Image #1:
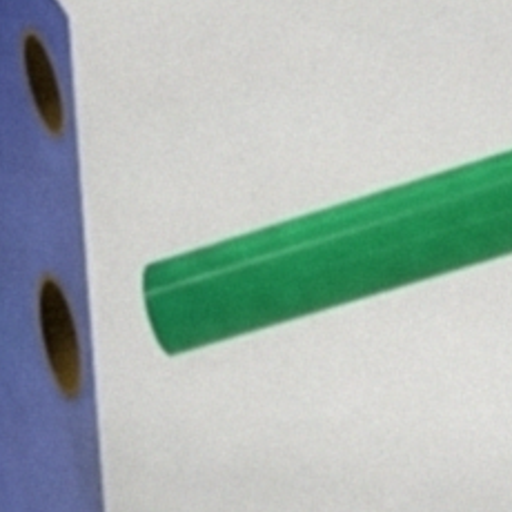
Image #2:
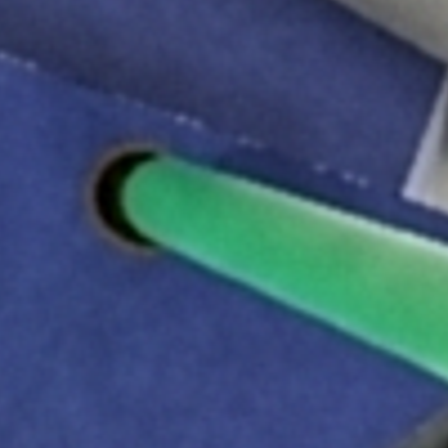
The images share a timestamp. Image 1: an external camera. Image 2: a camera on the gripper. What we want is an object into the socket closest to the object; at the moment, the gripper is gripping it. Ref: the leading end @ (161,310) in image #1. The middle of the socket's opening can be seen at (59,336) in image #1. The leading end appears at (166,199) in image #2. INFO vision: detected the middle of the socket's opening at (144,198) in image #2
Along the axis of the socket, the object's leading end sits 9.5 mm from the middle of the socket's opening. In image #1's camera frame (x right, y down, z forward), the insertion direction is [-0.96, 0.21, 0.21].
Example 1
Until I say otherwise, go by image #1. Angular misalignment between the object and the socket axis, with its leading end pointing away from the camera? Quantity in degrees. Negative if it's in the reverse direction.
4
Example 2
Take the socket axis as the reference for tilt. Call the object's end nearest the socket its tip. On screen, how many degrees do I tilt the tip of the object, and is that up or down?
3°, up
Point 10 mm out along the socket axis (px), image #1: (167,310)
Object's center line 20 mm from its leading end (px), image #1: (377,246)
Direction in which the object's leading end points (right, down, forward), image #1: [-0.93, 0.24, 0.28]
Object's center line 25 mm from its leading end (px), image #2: (230,225)
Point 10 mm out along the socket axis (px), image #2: (169,199)
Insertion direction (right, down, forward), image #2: [-0.33, 0.12, 0.94]
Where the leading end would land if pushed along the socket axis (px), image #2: (142,198)
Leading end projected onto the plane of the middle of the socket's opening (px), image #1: (59,334)
